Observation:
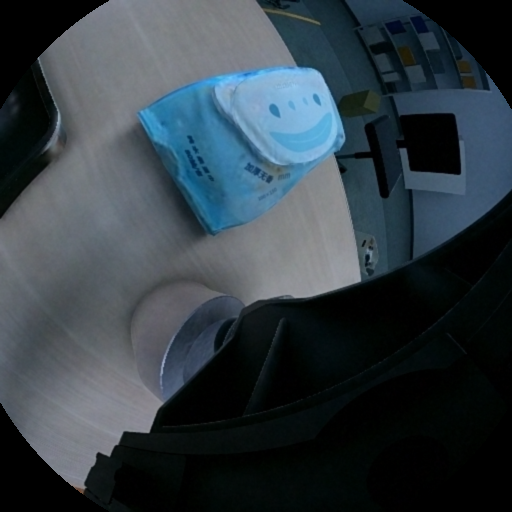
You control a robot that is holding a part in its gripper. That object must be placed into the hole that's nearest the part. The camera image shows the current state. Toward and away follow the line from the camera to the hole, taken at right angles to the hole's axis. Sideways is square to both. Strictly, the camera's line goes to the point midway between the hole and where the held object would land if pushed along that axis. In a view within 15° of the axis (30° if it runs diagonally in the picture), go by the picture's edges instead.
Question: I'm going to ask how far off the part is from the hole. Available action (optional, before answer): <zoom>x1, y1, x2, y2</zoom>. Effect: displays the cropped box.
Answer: <zoom>90, 170, 310, 390</zoom>
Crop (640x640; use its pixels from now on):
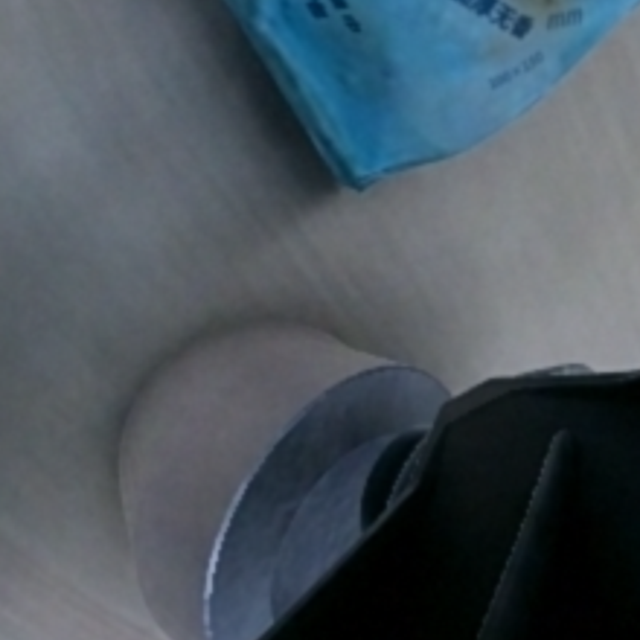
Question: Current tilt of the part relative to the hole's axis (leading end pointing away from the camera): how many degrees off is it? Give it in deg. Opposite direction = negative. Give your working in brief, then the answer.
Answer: Leading end at [413, 494]
10 mm back along its center line: [447, 508]
If it were straight, that would be at [449, 508]
The difference has a component of 1.9 px closer to the camera
At about 2.05 px/mm, that's 1.9 / 2.05 = 0.9 mm
Its rear end leans asin(0.9 / 10) = 5° that way, so its leading end points farther from the camera
=> 5
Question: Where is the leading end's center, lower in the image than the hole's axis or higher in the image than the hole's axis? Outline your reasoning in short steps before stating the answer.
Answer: Leading end at [413, 494], hole at [366, 554]
Gap along the axis ≈ 12.5 mm
Pushed straight in, it lands at [371, 476]
Its miss has a component of 72.1 px up in the image
Scale that way ≈ 3.92 px/mm
Offset = 72.1 / 3.92 = 18.4 mm
=> Higher
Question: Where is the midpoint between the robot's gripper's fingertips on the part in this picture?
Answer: [481, 405]
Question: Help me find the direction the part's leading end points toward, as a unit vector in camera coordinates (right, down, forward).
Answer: [-0.82, -0.08, 0.57]
